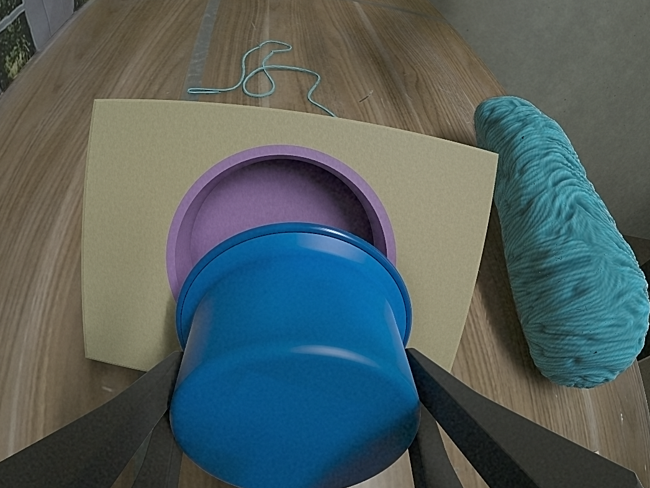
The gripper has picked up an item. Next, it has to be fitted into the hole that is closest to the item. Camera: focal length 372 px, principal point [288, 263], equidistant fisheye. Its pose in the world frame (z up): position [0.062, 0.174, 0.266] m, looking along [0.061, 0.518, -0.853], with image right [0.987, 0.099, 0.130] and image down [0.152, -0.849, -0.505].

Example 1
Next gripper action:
Tilt the item's back end 15° closer to the camera, pivoting on its leading end. Shift the item 6.0 mm left and 19.2 mm closer to the camera. Then push it straight in.
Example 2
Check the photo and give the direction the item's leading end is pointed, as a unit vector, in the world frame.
[-0.02, 0.85, -0.52]
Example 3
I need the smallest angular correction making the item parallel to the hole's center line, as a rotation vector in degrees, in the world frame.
[-15, -2, -2]
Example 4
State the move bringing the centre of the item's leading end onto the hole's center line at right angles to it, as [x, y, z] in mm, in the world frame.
[-8.3, 13.5, 12.5]
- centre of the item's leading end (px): [293, 332]
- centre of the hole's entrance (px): [280, 265]
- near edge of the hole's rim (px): [284, 154]
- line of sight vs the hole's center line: 13°
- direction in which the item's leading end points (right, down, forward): [0.00, -0.46, 0.89]
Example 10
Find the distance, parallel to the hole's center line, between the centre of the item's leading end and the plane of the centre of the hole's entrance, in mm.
Can't tell exactly when looking along the axis: roughly 8 to 23 mm. A look from the side would help.
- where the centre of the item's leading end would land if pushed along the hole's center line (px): [293, 312]
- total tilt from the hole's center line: 15°
